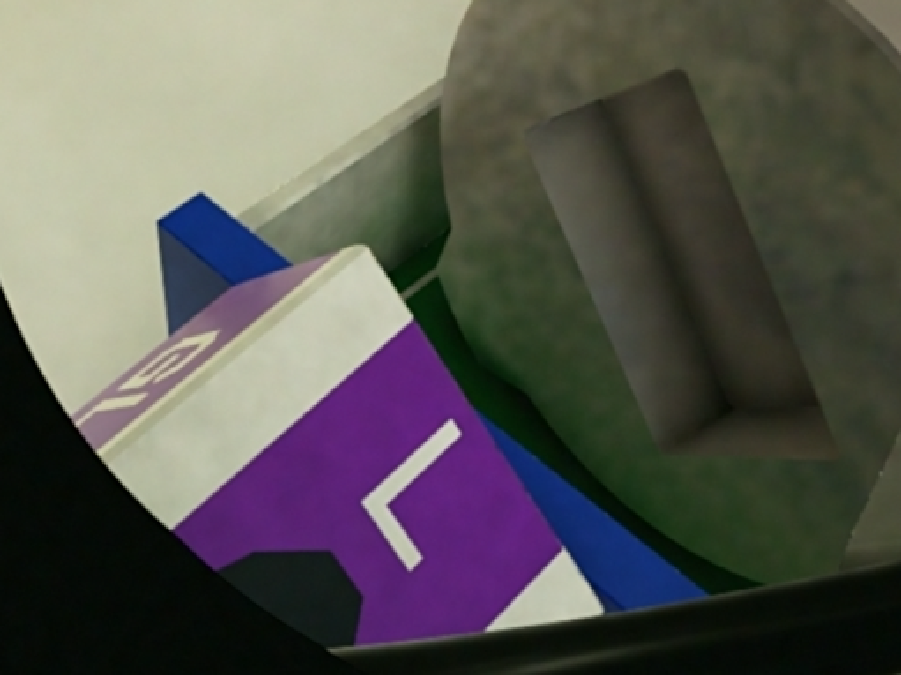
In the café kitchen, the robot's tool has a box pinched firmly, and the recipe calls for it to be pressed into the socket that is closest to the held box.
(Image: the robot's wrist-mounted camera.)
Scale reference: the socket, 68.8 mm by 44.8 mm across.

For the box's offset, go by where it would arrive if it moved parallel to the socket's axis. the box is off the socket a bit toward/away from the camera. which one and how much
toward, 0.8 mm
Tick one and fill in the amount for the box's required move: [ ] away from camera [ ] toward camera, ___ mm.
Away from camera, 0.8 mm
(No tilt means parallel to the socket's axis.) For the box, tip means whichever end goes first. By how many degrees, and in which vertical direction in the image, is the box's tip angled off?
11° up
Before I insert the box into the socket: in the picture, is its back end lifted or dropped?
Dropped
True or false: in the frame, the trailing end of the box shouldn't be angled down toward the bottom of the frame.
True
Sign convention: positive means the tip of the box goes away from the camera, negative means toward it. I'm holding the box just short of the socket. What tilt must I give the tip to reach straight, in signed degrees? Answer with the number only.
-2
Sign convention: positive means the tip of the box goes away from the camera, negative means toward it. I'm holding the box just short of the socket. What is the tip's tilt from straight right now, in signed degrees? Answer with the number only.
2
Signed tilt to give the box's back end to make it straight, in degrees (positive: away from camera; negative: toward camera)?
+2°
